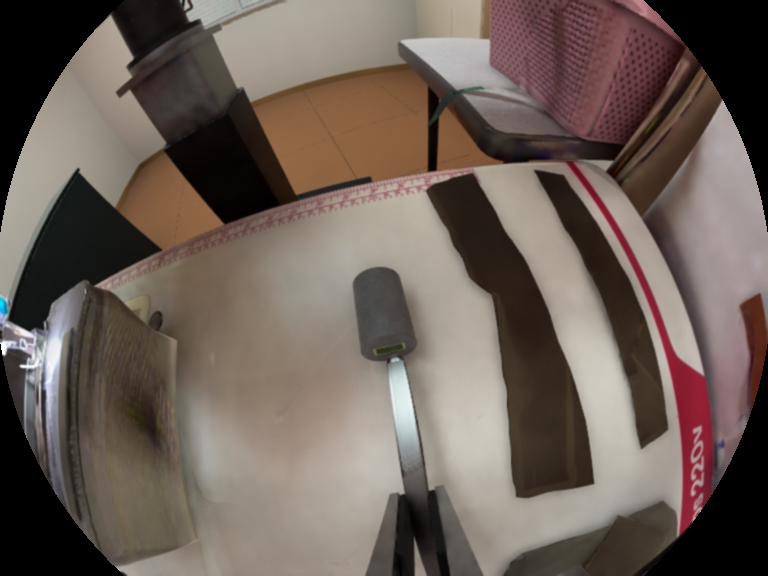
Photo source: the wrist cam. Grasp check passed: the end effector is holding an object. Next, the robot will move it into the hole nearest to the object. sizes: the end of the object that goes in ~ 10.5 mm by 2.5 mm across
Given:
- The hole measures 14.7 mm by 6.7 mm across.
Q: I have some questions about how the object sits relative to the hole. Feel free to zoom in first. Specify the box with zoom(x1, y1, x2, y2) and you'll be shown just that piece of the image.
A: zoom(340, 320, 440, 420)
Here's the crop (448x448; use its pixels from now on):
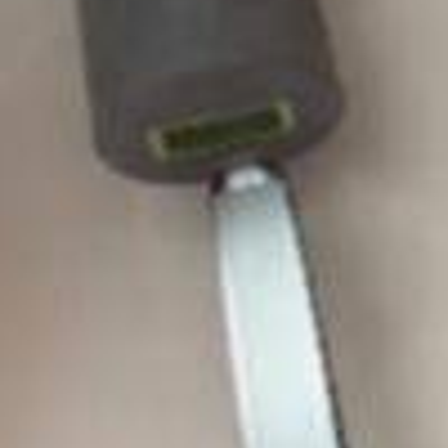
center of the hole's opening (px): (221, 131)
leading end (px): (242, 154)
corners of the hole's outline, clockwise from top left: (155, 132), (280, 105), (285, 129), (165, 156)
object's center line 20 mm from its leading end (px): (271, 313)
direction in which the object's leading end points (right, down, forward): [-0.14, -0.76, 0.64]
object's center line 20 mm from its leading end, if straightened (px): (275, 313)
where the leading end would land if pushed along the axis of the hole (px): (238, 134)
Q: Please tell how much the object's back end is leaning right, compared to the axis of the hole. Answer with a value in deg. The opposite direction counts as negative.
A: -1.1
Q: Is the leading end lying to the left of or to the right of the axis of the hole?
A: right
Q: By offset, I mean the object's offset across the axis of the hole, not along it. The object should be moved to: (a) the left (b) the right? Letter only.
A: a
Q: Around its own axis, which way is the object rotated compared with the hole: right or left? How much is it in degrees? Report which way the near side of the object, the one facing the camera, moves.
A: left, 9.2°
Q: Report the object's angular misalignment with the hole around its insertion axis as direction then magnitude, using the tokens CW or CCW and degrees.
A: CCW 9.2
